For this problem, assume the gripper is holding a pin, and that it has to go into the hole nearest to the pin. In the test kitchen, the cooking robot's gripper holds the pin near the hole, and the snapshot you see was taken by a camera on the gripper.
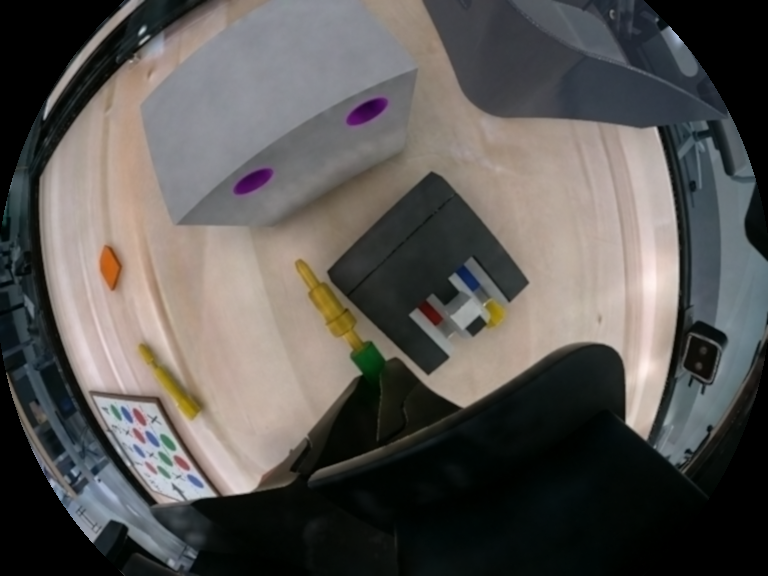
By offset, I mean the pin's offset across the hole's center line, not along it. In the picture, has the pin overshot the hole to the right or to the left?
It has overshot to the right.

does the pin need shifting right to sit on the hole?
no

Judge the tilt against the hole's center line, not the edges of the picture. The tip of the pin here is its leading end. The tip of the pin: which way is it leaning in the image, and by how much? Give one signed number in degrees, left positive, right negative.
4°

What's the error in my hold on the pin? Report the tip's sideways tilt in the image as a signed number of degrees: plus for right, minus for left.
-4°

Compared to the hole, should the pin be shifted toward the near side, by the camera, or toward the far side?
Toward the near side, 7 mm.
